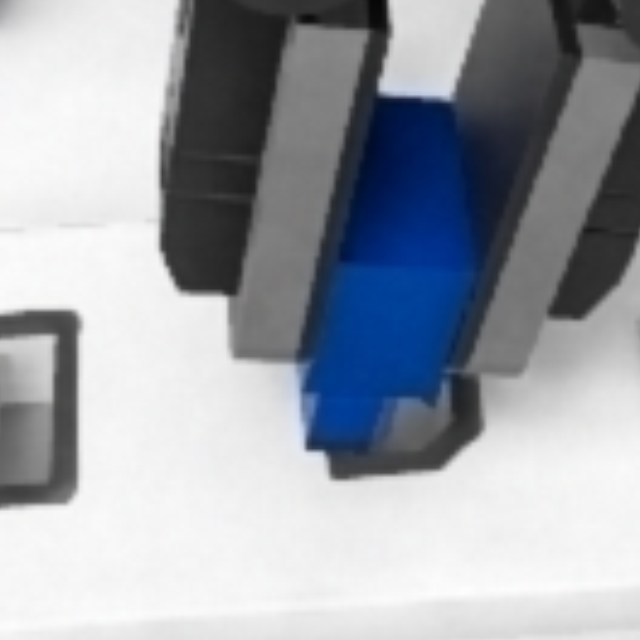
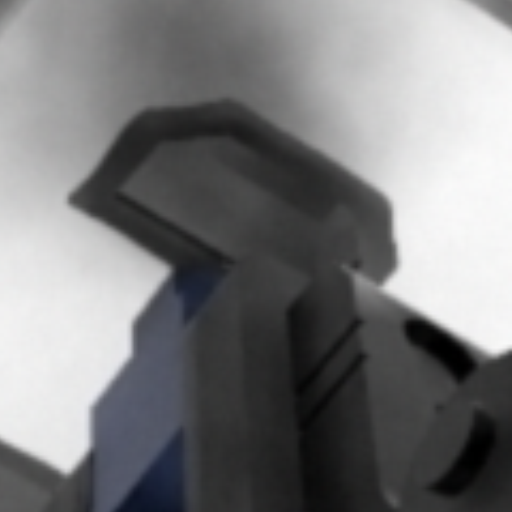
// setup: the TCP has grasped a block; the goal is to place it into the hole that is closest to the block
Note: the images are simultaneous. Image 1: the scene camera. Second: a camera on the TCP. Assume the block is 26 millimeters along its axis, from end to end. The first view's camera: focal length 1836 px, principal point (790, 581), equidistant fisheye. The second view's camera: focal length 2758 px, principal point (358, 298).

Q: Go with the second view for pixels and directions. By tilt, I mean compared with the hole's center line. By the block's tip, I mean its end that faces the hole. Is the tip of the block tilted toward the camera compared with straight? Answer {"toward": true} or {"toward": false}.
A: {"toward": false}
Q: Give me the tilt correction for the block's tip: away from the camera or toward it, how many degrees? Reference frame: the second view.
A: Toward the camera, 7°
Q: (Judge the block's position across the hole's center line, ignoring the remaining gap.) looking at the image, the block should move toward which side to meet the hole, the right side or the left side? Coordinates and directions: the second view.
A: the left side
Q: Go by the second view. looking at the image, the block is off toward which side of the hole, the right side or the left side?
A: the right side
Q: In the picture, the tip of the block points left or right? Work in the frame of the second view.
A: left
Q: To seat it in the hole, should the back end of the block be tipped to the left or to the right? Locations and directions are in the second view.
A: left
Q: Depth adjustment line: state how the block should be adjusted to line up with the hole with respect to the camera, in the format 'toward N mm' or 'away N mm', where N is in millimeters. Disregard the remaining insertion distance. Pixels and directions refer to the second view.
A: toward 7 mm
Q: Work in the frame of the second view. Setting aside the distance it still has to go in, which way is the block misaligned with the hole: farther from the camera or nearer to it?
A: Farther
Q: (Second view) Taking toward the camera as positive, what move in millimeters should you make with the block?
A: 7 mm
